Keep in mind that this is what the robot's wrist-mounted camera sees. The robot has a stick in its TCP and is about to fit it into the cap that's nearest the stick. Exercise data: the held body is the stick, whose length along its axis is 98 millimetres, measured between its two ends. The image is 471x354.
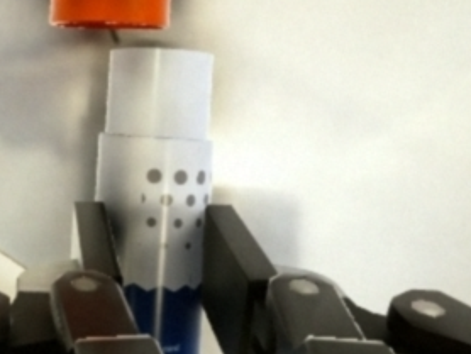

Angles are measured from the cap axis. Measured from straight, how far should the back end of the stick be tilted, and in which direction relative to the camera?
4°, away from the camera
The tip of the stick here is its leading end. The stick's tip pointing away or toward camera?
away
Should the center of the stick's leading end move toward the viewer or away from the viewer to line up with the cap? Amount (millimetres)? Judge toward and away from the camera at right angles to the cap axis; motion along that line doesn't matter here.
Can't tell exactly from this view: somewhere between 15 mm toward and 10 mm away. A closer look or another angle would help.
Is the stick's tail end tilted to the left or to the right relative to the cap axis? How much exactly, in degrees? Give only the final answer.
1° left
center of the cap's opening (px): [108, 26]
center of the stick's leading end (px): [161, 53]
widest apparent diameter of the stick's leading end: 102 px
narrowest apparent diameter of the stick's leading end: 9 px
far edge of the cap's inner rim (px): [110, 29]
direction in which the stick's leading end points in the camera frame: [0.06, -1.00, -0.03]
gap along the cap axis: 6 mm
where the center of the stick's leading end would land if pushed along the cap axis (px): [162, 28]
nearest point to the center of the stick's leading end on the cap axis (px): [107, 51]
